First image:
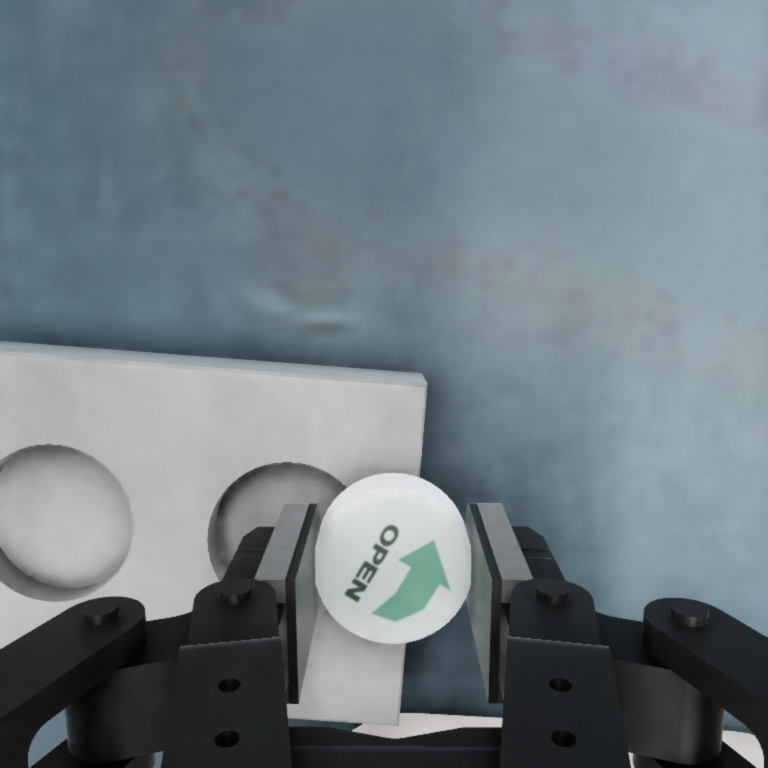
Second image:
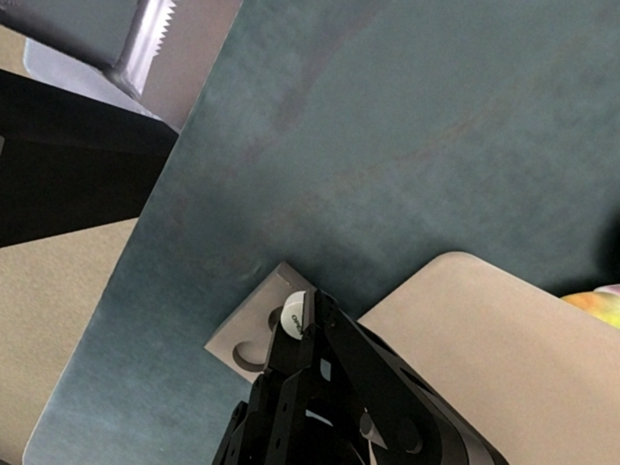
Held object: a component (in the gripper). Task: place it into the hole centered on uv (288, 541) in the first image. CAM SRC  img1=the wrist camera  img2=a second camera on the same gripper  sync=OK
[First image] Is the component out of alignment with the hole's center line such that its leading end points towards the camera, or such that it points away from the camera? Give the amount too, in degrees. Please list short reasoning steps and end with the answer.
If it were straight, the component would be seen about 18° from end-on
It's seen about 17° from end-on
Its rear end leans 18 - 17 = 1° towards the camera, so its leading end points away from the camera
So: Away, 1°

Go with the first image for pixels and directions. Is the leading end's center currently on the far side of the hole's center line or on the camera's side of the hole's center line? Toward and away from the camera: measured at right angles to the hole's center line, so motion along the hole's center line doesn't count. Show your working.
The first image: leading end at (392, 546), hole at (288, 541)
The second image: leading end at (305, 309), hole at (289, 323)
Let g be the gap along the axis, d the offset away from the first image's camera, and s the offset to the right in the first image
s ≈ 22.6 mm
In the first image it looks -6.6 mm out along the axis: 0.33 g + 0.93 d - 0.19 s = -6.6
In the second image it looks -12.5 mm out along the axis: 0.67 g + 0.41 d - 0.62 s = -12.5
Solving: g = 4.8 mm, d = -4.2 mm
So: Camera's side

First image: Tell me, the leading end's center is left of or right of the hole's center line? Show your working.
Leading end at (392, 546), hole at (288, 541)
Gap along the axis ≈ 4.7 mm
Pushed straight in, it lands at (392, 539)
Its miss has a component of 102.7 px right
Scale that way ≈ 4.55 px/mm
Offset = 102.7 / 4.55 = 22.6 mm
So: Right
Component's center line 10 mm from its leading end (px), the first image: (393, 561)
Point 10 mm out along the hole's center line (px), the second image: (286, 333)
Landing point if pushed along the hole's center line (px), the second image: (306, 305)
